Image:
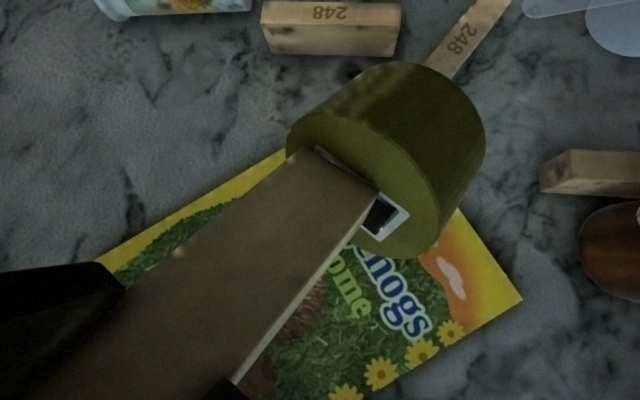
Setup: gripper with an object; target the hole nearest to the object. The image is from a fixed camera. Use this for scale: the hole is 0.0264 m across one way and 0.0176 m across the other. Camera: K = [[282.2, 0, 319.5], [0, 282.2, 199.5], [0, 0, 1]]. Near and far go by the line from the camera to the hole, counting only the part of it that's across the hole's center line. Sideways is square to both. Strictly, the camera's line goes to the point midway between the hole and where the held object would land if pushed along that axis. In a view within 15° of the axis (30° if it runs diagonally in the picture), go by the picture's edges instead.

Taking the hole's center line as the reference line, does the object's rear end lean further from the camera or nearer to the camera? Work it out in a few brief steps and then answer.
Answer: If it were straight, the object would be seen about 57° from end-on
It's seen about 52° from end-on
Its rear end leans 57 - 52 = 5° nearer to the camera, so its leading end points further from the camera
Answer: Nearer
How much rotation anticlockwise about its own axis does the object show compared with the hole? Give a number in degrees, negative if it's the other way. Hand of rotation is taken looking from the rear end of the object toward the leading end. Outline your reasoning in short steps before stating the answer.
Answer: Across its leading end, its midline runs from (300, 162) to (372, 207)
Matched to the hole, that would run from (301, 159) to (370, 209)
So it's rolled about 6° anticlockwise
Answer: 6
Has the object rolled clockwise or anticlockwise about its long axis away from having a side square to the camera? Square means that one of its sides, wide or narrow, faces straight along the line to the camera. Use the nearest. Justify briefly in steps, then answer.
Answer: Across its leading end, its midline runs from (300, 162) to (372, 207)
Square to the camera, that would run from (303, 155) to (367, 213)
So it's rolled about 16° anticlockwise
Answer: Anticlockwise
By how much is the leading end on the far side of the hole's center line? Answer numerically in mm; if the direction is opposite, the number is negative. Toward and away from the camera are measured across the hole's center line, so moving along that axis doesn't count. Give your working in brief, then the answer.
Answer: Leading end at (335, 184), hole at (350, 195)
Gap along the axis ≈ 1.3 mm
Pushed straight in, it lands at (337, 181)
Its miss has a component of 1.8 px nearer to the camera
Scale that way ≈ 1.91 px/mm
Offset = 1.8 / 1.91 = 0.9 mm
Answer: -0.9
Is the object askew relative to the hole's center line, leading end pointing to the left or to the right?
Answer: Left
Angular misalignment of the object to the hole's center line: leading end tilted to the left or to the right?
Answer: Left
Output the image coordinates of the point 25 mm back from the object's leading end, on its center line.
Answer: (279, 245)
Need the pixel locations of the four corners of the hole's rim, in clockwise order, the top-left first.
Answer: (322, 150), (400, 211), (375, 236), (311, 183)
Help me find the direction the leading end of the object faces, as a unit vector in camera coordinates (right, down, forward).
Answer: [0.56, -0.62, 0.55]
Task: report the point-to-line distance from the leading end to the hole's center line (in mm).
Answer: 5.6
